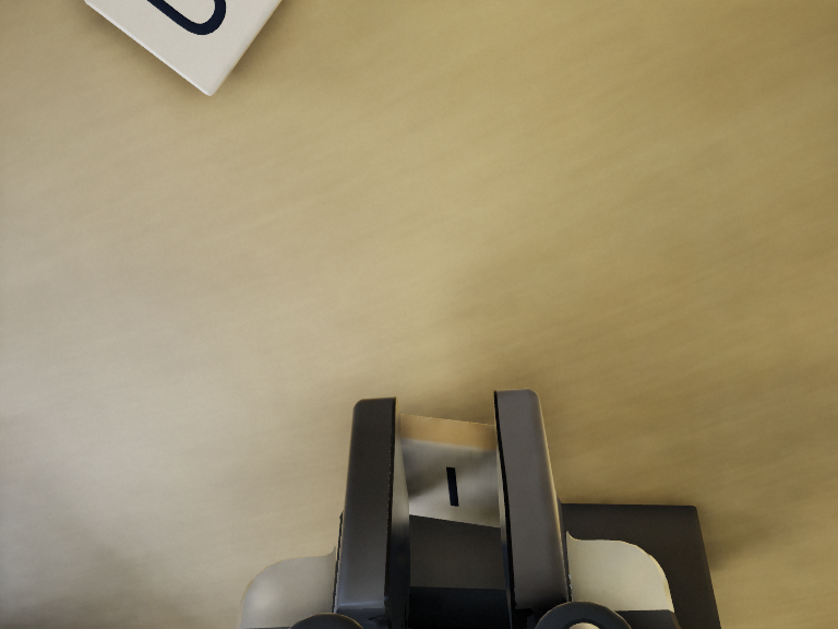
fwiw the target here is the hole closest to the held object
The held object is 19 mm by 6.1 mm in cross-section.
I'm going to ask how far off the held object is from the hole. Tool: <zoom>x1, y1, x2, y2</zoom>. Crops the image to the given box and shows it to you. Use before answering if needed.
<zoom>300, 339, 590, 629</zoom>
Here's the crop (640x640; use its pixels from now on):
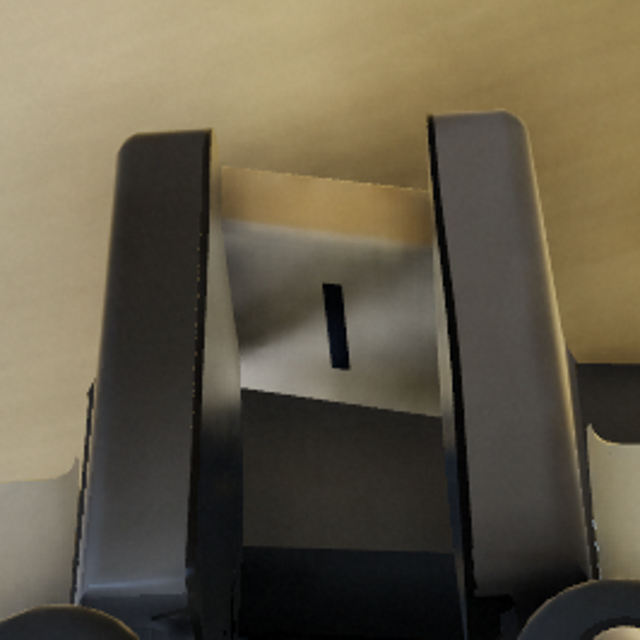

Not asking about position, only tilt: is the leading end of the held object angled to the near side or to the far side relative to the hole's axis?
far side

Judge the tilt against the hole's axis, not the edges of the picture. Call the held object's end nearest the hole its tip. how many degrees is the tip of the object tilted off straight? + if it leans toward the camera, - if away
-3.9°

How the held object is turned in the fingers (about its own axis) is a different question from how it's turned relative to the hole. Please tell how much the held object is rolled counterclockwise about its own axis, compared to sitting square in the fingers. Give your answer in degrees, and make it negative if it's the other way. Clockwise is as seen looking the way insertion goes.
-13.8

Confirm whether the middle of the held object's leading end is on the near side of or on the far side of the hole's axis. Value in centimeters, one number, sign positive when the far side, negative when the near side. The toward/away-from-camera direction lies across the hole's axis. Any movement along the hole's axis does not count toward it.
+1.03

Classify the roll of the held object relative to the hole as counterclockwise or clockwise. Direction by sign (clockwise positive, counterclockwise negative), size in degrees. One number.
+8.2

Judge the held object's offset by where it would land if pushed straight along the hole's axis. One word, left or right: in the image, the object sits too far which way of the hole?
right

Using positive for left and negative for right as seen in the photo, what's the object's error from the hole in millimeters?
-3.6 mm

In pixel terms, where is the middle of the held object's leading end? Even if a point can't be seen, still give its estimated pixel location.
[353, 375]

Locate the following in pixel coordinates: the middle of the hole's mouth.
[330, 594]

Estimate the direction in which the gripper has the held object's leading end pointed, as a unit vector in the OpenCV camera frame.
[0.09, 0.77, 0.63]

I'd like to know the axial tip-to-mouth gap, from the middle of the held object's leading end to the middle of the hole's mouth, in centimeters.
1.25 cm

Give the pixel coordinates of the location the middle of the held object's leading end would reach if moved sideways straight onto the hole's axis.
[317, 489]

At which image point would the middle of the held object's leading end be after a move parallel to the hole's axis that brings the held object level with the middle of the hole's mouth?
[363, 480]

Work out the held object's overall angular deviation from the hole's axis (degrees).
3.9 degrees
